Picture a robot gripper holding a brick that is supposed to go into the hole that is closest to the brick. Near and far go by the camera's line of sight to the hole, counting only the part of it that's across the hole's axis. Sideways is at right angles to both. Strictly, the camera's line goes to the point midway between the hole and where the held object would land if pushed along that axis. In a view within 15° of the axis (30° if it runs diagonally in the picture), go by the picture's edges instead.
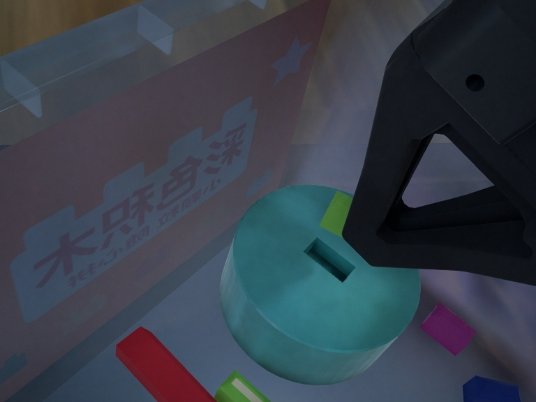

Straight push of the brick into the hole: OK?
Not yet. Turn the brick 15 deg clockwise, as seen from its back end. Then slide it straight in.
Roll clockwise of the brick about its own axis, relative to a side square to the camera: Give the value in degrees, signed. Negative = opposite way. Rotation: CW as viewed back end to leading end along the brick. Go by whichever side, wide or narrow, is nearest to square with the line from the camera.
-7
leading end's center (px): (345, 229)
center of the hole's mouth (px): (329, 259)
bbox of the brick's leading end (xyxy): [318, 208, 372, 249]
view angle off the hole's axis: 38 deg
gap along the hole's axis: 17.8 mm
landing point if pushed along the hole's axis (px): (328, 258)
